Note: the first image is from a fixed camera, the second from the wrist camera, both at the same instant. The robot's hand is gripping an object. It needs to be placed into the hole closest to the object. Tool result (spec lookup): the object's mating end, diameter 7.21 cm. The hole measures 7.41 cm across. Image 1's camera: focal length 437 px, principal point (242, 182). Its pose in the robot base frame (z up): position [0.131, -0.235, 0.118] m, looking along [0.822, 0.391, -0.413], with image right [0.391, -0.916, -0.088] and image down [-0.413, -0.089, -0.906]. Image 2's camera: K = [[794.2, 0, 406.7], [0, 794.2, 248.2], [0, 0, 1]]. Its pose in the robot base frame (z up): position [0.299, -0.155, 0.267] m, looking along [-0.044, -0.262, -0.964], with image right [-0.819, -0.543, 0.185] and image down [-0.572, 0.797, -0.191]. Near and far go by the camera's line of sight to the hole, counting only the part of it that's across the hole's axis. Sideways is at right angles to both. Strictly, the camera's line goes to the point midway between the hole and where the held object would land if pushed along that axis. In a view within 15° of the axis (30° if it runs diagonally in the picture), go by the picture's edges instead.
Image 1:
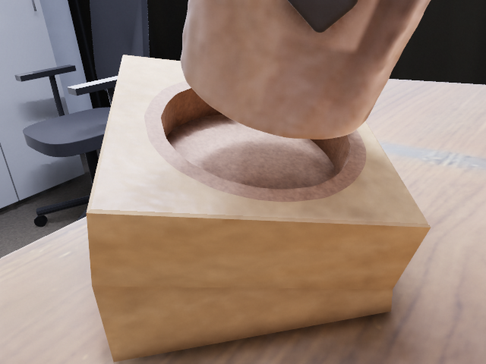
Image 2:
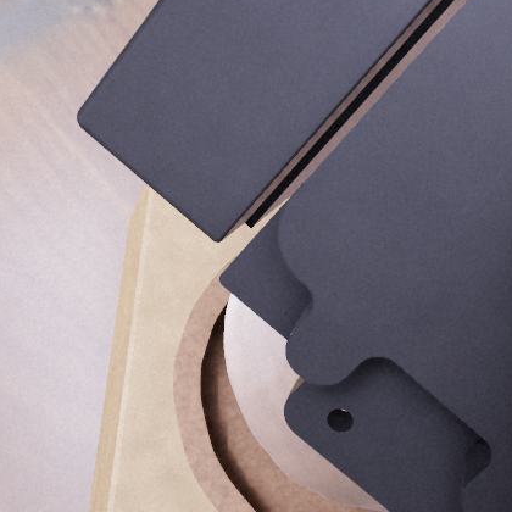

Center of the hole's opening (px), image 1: (257, 127)
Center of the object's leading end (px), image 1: (276, 80)
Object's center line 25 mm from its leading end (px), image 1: (297, 15)
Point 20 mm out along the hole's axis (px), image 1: (267, 80)
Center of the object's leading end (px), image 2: (369, 353)
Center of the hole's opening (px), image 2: (348, 388)
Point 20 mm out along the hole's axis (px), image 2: (382, 369)
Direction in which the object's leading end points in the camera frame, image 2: [-0.52, 0.41, 0.75]
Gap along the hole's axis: 19 mm
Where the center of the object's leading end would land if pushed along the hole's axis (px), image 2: (337, 372)
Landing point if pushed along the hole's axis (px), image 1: (265, 123)
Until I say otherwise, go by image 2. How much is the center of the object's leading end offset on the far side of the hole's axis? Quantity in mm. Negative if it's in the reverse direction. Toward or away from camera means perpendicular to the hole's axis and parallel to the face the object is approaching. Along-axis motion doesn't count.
0
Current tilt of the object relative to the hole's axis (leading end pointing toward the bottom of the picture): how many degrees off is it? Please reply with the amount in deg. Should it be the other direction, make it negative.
0
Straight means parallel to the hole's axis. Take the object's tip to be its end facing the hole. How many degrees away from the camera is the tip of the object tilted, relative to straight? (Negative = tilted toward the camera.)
-6°
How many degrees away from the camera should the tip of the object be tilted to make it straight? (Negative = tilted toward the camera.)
6°
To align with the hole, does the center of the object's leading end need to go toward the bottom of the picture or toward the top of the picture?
Down
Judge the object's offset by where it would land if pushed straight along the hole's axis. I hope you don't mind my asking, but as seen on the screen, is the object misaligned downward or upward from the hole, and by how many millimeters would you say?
Upward, 5 mm
